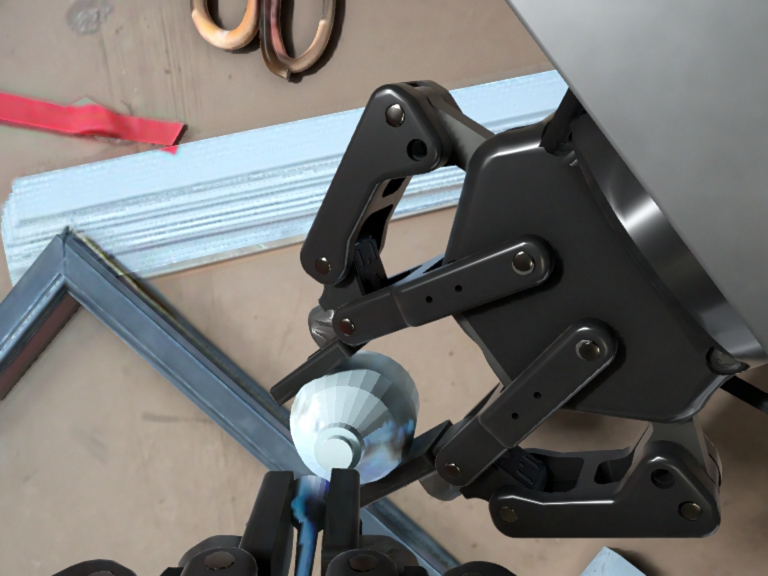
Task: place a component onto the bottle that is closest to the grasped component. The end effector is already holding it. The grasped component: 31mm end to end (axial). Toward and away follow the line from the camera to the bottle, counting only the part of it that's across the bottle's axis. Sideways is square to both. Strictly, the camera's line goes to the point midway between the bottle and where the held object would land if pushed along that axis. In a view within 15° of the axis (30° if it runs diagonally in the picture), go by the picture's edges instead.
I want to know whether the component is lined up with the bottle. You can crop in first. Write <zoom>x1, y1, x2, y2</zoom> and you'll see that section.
<zoom>230, 386, 420, 576</zoom>
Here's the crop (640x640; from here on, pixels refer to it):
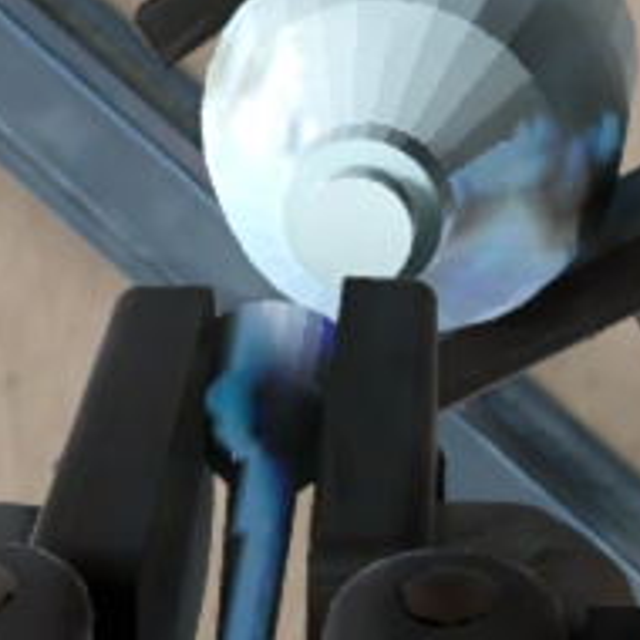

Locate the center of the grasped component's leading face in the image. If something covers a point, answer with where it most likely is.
[276, 371]

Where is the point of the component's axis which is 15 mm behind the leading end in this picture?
[253, 537]

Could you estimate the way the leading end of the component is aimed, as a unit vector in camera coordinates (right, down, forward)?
[0.00, -0.44, 0.90]

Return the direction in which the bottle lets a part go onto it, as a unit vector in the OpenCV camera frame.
[0.06, -0.03, 1.00]

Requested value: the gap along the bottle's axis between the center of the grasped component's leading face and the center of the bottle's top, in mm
15

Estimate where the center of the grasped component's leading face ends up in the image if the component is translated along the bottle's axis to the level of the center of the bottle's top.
[308, 305]

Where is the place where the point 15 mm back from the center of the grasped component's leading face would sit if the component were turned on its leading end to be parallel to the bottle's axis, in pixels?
[238, 451]

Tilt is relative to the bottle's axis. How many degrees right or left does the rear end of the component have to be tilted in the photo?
13° left.

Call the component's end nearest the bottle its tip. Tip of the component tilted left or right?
Left

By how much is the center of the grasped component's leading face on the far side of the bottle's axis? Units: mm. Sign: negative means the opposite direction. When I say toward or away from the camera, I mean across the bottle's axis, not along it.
7

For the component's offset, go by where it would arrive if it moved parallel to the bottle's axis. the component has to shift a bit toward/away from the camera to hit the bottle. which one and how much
toward, 7 mm

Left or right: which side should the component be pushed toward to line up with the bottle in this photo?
right

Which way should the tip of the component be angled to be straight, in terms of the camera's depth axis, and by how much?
Away from the camera, 21°
